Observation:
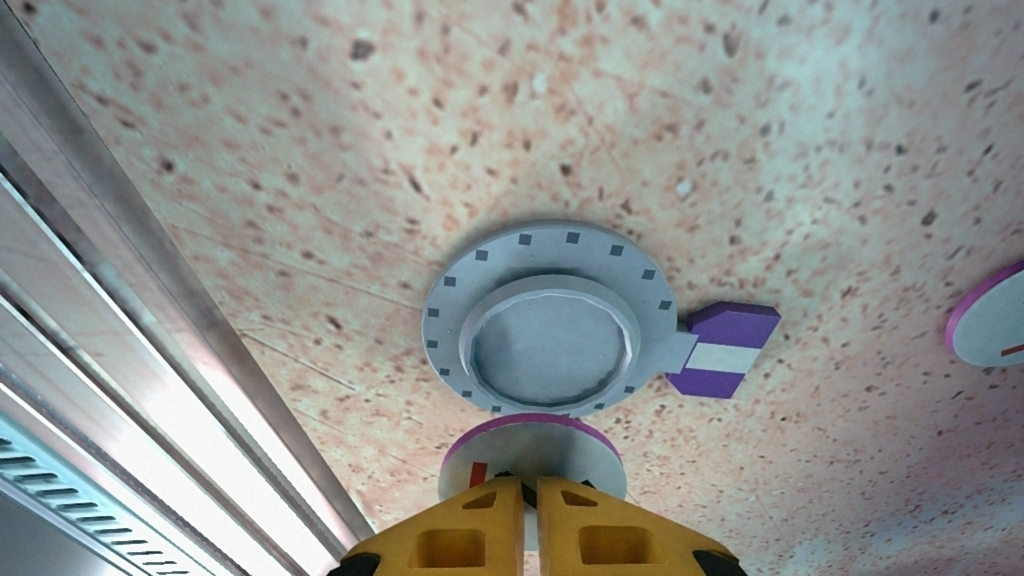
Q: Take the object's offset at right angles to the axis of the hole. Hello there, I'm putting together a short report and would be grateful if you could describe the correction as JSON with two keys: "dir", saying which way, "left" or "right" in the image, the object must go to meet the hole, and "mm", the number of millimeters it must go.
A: {"dir": "right", "mm": 6.5}

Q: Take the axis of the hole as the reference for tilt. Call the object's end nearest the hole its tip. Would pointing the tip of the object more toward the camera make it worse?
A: No

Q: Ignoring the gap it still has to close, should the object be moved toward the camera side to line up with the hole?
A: Yes
